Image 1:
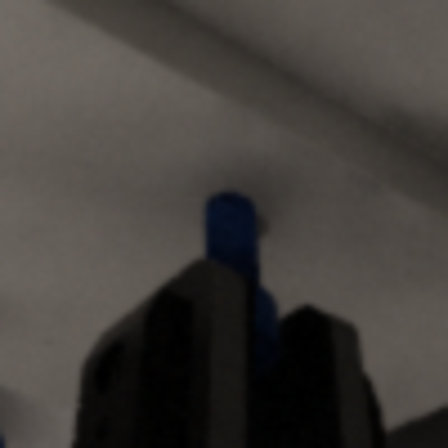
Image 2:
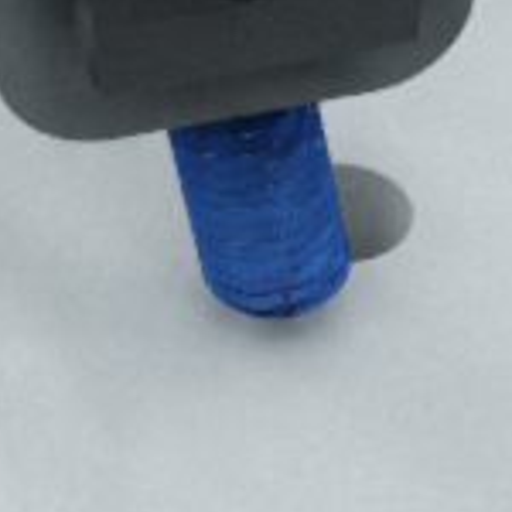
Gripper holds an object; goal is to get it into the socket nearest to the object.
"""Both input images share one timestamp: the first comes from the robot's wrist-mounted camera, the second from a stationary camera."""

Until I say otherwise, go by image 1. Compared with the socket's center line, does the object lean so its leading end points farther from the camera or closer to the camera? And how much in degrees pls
10.4° farther
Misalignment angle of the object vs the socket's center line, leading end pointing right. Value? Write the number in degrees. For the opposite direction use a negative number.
-3.8
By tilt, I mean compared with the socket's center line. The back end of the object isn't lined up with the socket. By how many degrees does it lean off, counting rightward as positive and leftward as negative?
+3.8°
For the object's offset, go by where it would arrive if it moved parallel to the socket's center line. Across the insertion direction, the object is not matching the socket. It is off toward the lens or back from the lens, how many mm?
Toward the lens, 7.5 mm.
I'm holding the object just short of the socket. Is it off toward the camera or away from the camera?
It's off toward the camera.
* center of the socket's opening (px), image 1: (242, 226)
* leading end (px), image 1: (229, 208)
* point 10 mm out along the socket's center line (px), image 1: (240, 279)
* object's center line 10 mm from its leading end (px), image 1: (231, 254)
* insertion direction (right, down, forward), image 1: [0.04, -0.76, 0.65]
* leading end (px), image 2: (277, 268)
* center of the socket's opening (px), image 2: (333, 210)
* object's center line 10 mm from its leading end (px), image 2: (245, 138)
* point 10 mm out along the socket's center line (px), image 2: (335, 70)
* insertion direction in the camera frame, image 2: [0.07, 0.82, 0.57]
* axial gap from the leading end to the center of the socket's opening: 0.17 cm
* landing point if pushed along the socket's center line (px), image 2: (277, 291)
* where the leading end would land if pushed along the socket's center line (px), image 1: (230, 199)
